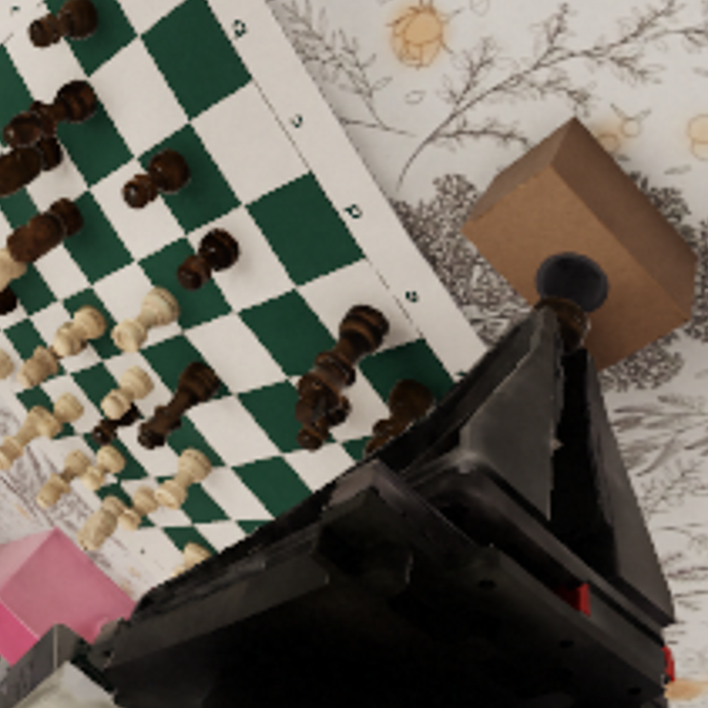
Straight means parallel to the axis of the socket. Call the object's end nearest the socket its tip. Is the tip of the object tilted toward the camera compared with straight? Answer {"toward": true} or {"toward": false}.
{"toward": true}
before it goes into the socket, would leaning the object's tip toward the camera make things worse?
yes
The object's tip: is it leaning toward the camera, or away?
toward
